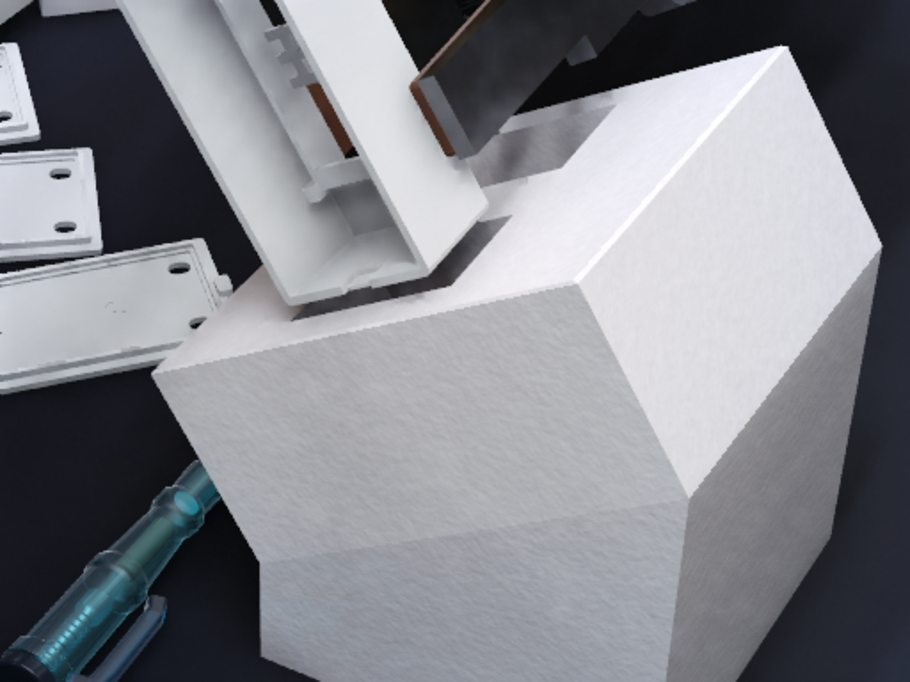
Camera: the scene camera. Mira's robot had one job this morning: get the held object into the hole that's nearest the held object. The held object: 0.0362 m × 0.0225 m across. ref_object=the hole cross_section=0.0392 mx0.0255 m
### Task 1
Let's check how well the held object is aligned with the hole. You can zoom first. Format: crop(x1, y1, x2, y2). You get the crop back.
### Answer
crop(30, 0, 590, 560)
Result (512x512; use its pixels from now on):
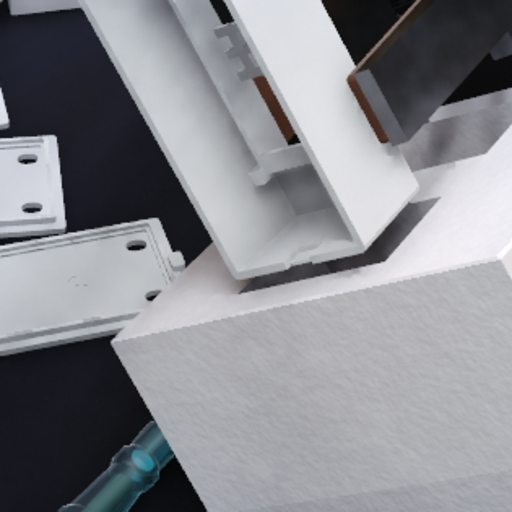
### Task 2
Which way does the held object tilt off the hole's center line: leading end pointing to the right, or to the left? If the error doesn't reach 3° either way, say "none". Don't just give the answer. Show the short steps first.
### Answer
Leading end at (330, 236)
50 mm back along its center line: (210, 15)
If it were straight, that would be at (211, 15)
The difference has a component of 1.5 px to the left
At about 5.25 px/mm, that's 1.5 / 5.25 = 0.3 mm
Its rear end leans asin(0.3 / 50) = 0° that way
=> none
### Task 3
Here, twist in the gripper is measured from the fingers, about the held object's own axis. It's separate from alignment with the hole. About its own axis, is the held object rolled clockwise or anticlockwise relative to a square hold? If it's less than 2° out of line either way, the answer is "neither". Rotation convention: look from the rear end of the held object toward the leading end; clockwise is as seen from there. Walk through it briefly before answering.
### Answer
Across its leading end, its midline runs from (300, 266) to (360, 207)
Square in the fingers, that would run from (307, 264) to (354, 209)
So it's rolled about 9° clockwise
=> clockwise
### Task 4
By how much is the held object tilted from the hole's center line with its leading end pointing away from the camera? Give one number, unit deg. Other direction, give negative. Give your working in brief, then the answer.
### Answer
If it were straight, the held object would be seen about 73° from end-on
It's seen about 74° from end-on
Its rear end leans 74 - 73 = 1° further from the camera, so its leading end points nearer to the camera
=> -1
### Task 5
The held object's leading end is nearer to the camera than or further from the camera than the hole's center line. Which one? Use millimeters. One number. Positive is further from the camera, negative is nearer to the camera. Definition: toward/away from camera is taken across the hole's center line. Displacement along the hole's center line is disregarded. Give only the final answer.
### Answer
-4.4
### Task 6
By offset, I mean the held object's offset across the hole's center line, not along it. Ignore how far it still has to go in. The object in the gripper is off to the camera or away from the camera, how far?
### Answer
To the camera, 4.4 mm.
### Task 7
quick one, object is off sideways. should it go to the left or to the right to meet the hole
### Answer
to the right
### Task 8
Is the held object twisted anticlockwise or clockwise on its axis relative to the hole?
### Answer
clockwise
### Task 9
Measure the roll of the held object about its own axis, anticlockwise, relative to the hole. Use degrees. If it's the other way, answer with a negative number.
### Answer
-2
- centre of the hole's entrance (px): (341, 245)
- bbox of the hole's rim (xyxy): [237, 195, 447, 294]
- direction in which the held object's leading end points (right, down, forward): [0.45, 0.83, 0.31]
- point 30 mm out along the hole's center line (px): (271, 115)
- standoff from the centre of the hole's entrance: 3.9 mm
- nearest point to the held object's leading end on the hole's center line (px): (332, 228)
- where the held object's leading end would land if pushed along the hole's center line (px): (339, 253)
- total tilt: 1°
